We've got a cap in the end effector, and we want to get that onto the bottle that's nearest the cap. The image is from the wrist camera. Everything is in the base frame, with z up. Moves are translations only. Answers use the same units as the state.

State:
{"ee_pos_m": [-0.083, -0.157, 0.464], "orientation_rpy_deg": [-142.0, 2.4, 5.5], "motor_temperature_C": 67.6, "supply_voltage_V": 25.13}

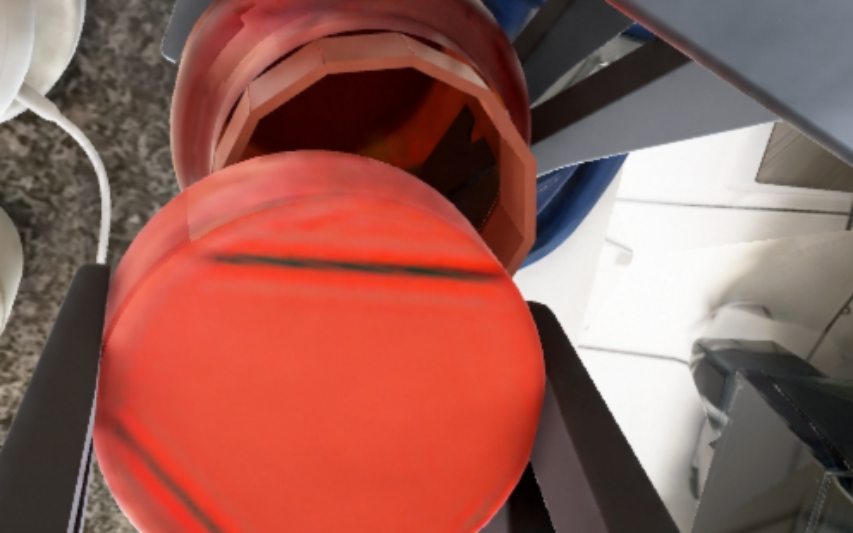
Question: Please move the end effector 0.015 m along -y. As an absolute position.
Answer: [-0.083, -0.172, 0.464]
